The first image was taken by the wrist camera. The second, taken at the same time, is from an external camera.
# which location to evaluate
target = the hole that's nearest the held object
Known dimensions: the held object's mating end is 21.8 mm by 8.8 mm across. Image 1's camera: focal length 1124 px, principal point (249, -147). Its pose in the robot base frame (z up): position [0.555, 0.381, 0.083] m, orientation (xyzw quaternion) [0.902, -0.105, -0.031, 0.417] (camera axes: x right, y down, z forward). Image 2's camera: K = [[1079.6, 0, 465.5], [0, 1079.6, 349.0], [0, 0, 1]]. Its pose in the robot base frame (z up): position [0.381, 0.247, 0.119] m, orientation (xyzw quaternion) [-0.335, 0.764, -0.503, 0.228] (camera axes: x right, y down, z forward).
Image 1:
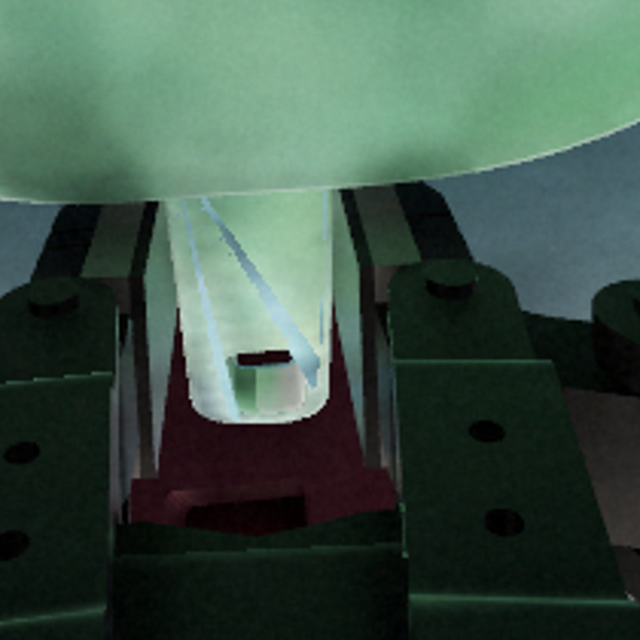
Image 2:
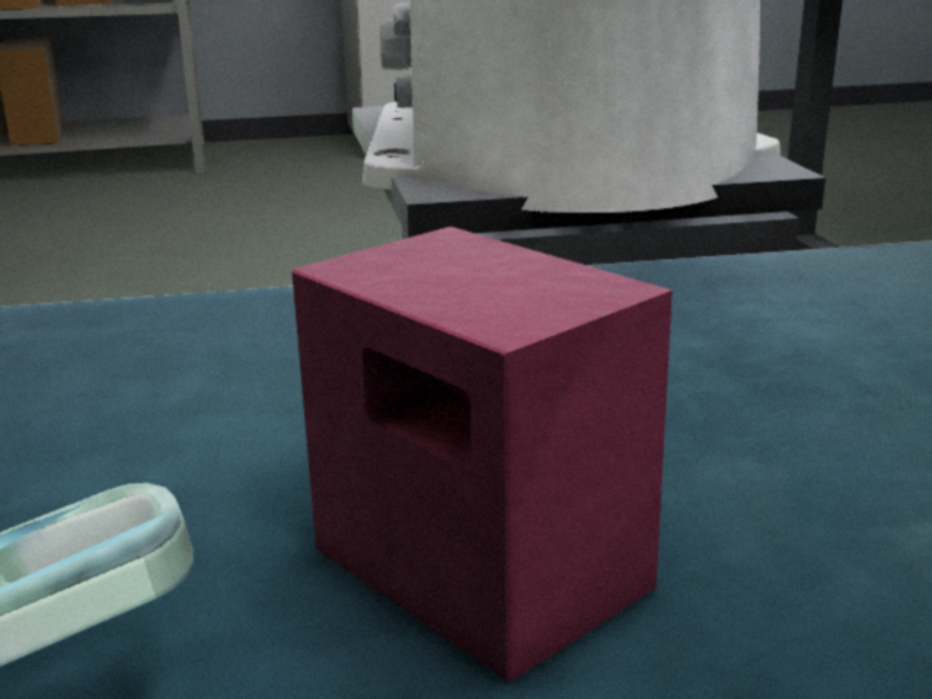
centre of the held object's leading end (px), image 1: (262, 398)
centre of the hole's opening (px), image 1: (235, 526)
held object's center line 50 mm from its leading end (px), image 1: (255, 244)
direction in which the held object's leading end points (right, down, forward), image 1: [0.03, 0.74, 0.67]
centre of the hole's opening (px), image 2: (414, 406)
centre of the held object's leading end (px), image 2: (183, 519)
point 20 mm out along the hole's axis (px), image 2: (311, 446)
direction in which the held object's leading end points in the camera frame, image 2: [0.85, -0.33, 0.42]
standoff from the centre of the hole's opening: 35 mm
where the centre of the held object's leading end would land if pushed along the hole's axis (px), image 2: (368, 444)
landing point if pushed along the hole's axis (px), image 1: (301, 449)
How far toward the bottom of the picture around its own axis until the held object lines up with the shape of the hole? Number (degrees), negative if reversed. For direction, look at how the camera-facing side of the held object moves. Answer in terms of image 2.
0.9
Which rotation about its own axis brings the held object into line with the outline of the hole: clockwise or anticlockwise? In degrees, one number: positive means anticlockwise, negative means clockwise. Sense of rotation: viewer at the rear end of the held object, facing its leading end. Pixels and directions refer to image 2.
-0.9
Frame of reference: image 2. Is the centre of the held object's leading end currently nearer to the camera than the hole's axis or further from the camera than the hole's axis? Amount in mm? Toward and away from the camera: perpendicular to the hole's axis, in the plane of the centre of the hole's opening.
further, 17 mm
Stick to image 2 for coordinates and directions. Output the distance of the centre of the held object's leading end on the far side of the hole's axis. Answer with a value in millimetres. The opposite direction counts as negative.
17
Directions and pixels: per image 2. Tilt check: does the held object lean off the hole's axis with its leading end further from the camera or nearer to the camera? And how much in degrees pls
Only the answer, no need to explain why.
nearer, 13.4°
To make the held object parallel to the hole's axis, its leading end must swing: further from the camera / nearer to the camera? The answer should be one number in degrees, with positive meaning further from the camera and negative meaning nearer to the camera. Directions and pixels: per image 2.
13.4
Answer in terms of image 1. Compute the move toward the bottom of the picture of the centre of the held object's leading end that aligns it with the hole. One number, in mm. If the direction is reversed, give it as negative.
12
